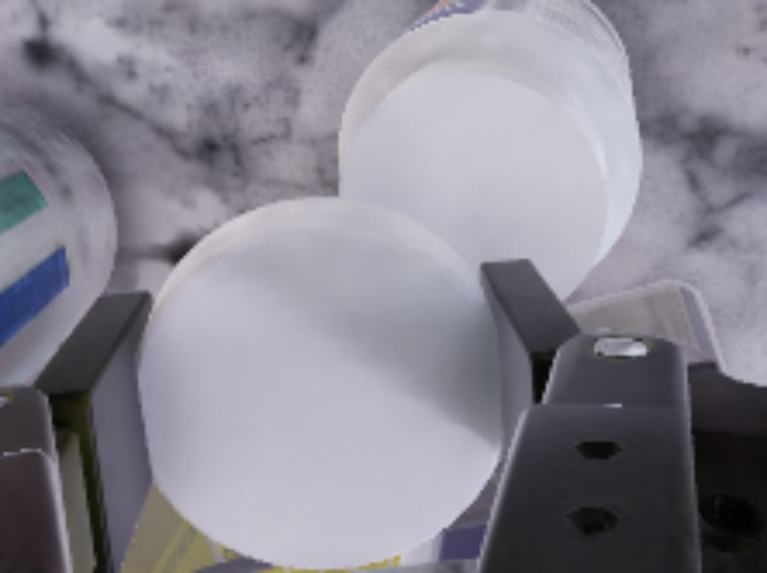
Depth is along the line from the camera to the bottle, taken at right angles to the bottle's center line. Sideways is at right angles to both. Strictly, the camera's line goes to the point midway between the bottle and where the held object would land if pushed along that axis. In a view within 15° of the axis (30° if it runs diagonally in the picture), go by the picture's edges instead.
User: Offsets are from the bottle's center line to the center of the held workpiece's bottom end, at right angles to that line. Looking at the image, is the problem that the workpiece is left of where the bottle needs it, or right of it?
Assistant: It's left of it.
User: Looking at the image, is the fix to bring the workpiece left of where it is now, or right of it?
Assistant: The fix is to bring it right.
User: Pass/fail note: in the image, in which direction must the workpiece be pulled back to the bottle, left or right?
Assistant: Right
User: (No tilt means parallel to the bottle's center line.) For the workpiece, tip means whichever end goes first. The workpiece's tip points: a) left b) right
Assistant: a
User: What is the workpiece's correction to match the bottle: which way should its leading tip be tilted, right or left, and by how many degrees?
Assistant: Right, 12 degrees
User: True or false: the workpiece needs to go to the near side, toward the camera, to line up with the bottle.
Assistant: True
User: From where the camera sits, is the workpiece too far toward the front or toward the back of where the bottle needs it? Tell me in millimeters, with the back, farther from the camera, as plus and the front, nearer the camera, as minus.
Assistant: +18.5 mm
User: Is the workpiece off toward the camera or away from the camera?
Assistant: away from the camera
